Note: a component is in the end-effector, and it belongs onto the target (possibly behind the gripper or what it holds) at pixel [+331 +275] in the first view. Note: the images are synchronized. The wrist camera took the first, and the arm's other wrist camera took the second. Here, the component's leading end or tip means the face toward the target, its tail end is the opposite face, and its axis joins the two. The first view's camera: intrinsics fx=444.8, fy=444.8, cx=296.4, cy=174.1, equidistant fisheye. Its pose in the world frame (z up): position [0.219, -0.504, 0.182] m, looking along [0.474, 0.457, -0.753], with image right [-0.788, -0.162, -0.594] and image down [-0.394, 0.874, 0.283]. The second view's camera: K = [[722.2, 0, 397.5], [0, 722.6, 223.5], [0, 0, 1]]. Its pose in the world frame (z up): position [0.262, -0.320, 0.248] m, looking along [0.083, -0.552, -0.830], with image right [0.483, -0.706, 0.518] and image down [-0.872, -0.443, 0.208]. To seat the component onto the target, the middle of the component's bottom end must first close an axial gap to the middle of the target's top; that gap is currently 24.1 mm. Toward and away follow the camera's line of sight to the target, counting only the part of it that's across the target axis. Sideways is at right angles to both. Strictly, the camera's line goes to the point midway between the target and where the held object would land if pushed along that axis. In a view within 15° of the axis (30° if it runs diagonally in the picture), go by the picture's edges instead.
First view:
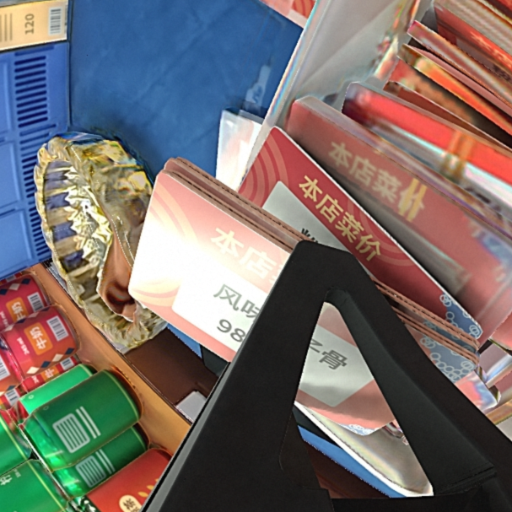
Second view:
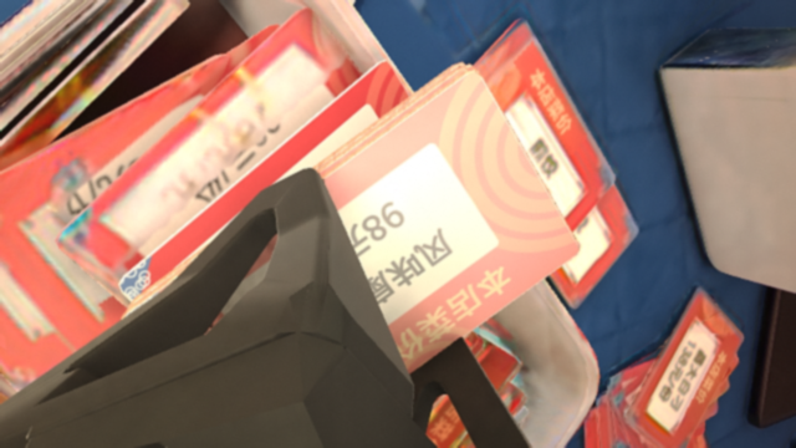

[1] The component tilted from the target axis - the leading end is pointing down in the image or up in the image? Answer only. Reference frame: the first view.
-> up
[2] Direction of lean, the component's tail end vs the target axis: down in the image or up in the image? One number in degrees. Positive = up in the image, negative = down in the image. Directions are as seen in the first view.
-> -18
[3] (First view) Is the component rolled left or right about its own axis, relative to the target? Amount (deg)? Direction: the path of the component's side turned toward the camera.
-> 2 deg left
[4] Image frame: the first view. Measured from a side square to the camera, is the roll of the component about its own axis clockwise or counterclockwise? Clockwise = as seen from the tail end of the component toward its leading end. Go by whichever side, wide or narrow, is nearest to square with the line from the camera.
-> clockwise
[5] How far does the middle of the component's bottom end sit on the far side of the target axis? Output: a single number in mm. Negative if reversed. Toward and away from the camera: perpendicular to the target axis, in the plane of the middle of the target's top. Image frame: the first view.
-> -1
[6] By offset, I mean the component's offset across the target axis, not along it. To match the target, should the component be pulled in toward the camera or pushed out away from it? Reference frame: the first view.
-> Pushed out
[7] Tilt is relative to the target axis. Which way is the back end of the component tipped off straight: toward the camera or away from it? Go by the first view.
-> The back end is tipped toward the camera.
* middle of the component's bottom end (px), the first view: x=288, y=312
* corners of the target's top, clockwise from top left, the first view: x=273, y=121, x=487, y=332, x=379, y=401, x=216, y=228
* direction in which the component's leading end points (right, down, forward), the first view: [0.35, -0.47, 0.81]
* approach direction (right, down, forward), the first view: [0.59, -0.28, 0.75]
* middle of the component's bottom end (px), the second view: x=363, y=268
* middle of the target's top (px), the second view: x=319, y=240
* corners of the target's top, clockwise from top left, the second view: x=111, y=284, x=386, y=53, x=477, y=207, x=252, y=425
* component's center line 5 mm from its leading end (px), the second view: x=368, y=278
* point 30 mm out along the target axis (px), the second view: x=374, y=270
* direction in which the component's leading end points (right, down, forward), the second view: [-0.28, -0.41, 0.87]
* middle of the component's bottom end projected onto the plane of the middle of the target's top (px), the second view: x=319, y=245
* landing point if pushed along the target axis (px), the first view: x=334, y=275
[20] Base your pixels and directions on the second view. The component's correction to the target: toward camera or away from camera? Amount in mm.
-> Toward camera, 1 mm.
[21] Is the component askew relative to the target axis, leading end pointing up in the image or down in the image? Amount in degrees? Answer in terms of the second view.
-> 17 deg up
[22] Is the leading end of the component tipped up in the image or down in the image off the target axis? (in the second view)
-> up
